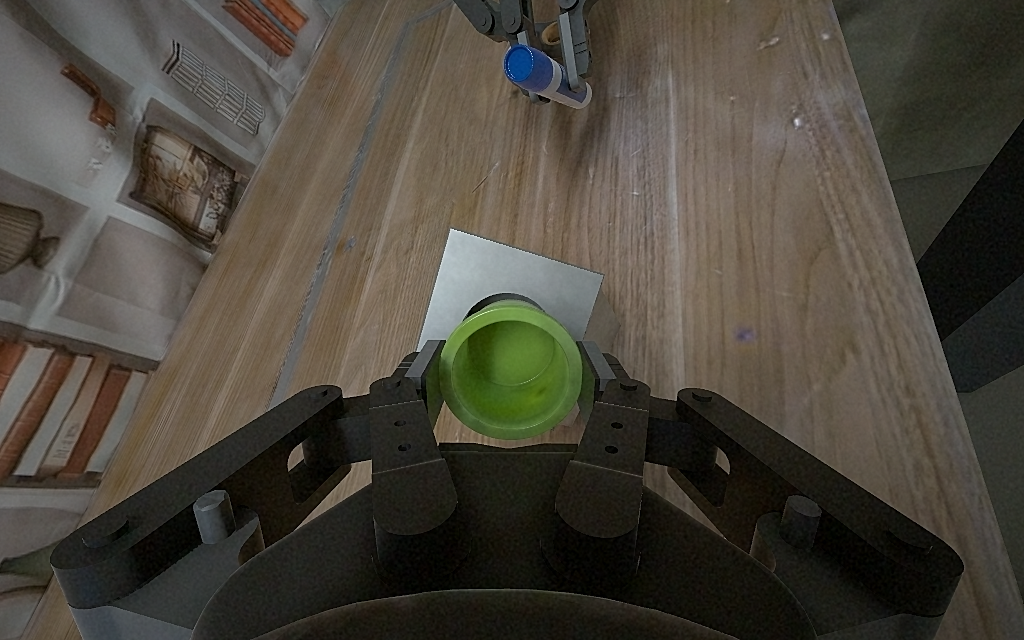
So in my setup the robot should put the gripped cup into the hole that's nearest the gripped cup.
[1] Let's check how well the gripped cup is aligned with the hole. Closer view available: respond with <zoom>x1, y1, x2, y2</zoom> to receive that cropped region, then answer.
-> <zoom>400, 280, 610, 490</zoom>
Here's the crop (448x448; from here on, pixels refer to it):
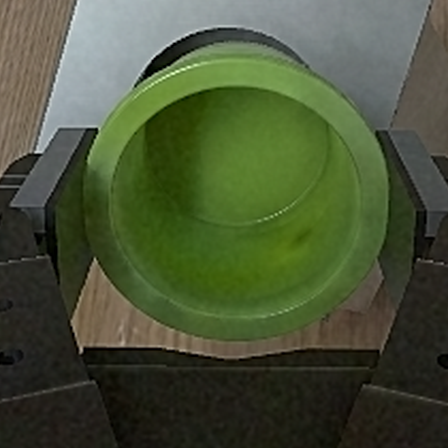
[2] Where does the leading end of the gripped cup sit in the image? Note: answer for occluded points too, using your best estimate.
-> (236, 135)
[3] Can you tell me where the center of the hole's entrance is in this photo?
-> (227, 130)
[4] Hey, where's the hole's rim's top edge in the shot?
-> (227, 27)
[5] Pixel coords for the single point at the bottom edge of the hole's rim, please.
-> (228, 230)
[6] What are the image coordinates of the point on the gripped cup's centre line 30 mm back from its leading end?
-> (236, 195)
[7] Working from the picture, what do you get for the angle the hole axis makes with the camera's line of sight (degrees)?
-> 10 degrees
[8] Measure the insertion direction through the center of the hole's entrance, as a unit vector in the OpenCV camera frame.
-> [-0.02, -0.12, 0.99]
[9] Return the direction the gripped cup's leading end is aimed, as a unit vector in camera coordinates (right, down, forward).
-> [0.00, -0.28, 0.96]
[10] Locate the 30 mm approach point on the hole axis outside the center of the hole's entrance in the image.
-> (229, 160)
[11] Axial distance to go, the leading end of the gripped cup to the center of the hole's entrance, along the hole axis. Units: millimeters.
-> Can't tell exactly when looking along the axis: probably 0 to 18 mm. A look from the side would settle it.
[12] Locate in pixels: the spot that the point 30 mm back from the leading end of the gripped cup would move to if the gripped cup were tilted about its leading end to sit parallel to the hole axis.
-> (240, 168)
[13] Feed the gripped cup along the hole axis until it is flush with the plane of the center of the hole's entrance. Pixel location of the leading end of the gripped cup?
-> (236, 130)
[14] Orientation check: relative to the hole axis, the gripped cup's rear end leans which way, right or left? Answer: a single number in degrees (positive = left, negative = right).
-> +1
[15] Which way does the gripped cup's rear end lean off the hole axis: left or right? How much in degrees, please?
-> Left, 1 degree
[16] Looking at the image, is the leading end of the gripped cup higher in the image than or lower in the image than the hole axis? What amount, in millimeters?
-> 0 mm
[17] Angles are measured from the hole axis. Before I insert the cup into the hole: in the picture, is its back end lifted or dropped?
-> Dropped
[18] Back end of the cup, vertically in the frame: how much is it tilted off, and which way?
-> 9°, down
